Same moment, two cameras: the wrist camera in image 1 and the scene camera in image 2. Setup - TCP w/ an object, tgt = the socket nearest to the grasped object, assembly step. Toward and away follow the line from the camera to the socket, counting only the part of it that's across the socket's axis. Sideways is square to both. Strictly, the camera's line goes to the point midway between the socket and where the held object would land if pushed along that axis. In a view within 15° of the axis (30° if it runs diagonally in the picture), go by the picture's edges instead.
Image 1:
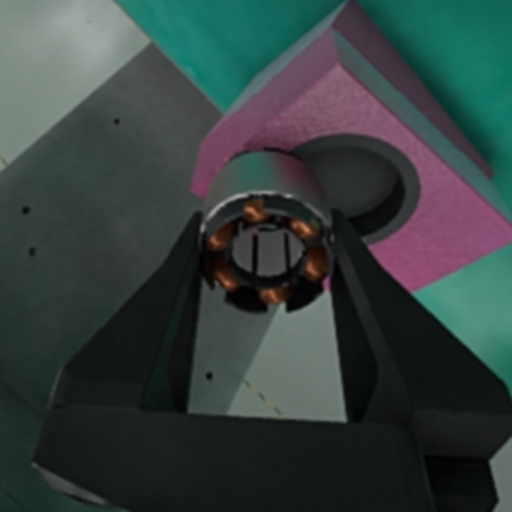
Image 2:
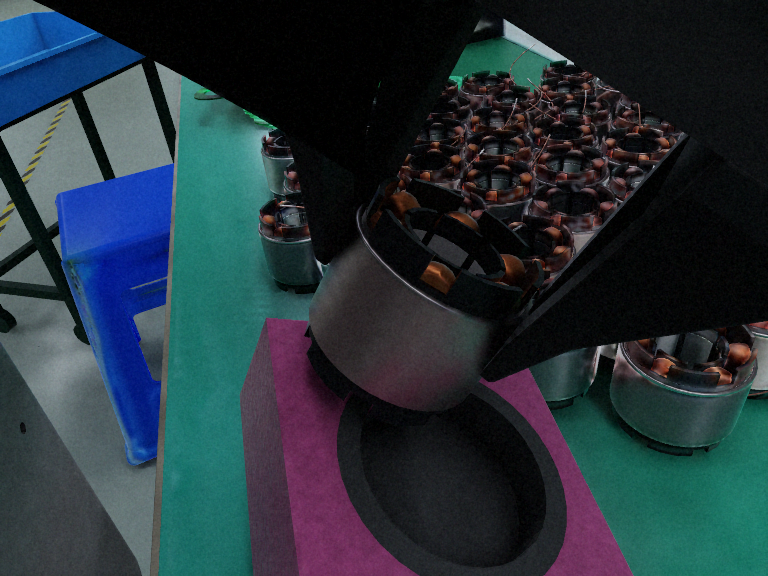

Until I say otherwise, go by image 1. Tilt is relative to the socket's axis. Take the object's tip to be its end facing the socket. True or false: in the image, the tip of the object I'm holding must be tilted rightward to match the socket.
True
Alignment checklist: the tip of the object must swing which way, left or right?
right
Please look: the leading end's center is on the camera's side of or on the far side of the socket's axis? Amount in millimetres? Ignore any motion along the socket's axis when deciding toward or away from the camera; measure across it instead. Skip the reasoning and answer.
9 mm to the camera's side
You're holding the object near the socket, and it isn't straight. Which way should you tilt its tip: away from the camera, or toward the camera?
toward
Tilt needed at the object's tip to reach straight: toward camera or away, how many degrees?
Toward, 9°
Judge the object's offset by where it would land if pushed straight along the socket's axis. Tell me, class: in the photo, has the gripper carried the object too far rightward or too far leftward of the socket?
It has carried it too far leftward.
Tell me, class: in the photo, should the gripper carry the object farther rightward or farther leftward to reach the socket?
It should carry it farther rightward.
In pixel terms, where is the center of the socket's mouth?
(340, 196)
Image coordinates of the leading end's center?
(265, 194)
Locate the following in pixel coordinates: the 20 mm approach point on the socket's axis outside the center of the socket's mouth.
(346, 233)
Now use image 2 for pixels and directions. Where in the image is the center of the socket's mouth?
(455, 463)
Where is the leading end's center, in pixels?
(380, 360)
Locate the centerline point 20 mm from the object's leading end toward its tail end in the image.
(417, 301)
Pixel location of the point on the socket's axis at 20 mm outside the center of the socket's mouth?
(495, 415)
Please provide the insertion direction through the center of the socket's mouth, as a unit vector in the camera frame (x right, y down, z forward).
[-0.36, 0.71, 0.61]
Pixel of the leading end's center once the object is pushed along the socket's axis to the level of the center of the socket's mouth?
(371, 377)
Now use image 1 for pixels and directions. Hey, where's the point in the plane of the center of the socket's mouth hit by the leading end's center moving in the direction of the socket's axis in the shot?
(266, 183)
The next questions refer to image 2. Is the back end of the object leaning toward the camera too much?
No
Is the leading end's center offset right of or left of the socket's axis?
Left
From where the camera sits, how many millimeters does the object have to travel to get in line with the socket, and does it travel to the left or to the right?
29 mm, to the right
